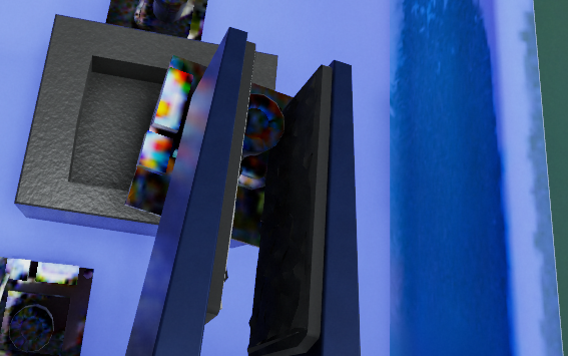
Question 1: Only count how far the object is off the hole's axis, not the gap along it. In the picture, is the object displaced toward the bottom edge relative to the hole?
Yes
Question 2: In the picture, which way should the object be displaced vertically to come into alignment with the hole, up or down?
Up
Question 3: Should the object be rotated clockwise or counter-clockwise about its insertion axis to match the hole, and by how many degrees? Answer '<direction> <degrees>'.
counter-clockwise 8
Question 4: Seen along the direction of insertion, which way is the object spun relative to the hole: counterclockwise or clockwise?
It's spun clockwise.
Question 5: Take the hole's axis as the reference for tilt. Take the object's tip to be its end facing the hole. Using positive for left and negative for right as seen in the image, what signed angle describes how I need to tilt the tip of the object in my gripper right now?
-2°
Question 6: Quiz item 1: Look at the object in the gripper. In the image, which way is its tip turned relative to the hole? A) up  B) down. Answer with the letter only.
A
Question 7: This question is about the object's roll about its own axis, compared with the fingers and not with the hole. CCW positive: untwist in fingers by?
+3°
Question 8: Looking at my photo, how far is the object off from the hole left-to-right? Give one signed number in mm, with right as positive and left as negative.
+15.6 mm
